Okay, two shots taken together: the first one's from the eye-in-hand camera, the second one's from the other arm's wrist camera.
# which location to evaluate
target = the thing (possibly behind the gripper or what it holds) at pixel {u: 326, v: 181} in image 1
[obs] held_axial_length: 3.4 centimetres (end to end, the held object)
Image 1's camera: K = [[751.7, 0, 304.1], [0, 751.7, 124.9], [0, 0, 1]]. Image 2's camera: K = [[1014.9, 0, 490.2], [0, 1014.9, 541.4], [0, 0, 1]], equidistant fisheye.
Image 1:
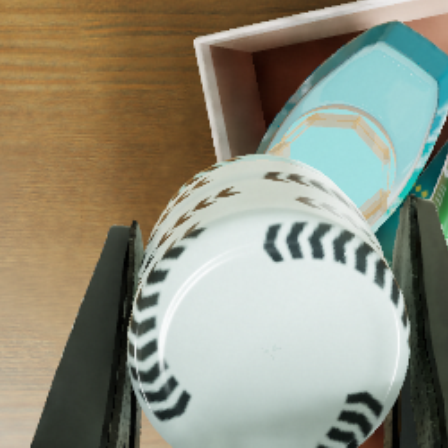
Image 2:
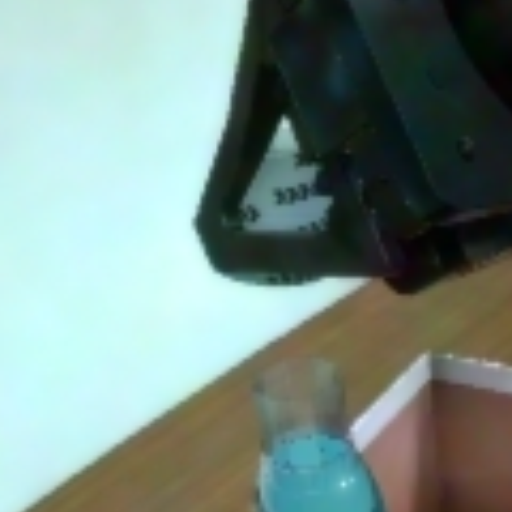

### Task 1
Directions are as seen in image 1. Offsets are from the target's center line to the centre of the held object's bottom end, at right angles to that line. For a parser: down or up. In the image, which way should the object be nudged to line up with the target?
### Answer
up

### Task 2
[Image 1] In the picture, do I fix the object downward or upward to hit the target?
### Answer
Fix it upward in the picture.

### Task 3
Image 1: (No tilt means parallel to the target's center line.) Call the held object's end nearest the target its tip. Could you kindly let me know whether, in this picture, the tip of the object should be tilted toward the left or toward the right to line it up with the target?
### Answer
The tip should be tilted toward the right.

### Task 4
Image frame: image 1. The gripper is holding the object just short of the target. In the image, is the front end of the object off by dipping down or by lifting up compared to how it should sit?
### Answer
up

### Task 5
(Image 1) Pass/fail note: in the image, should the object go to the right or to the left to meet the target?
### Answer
To the right

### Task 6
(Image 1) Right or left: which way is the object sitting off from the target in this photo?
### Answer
left

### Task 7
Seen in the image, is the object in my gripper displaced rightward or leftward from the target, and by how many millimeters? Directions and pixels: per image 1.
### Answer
Leftward, 7.2 mm
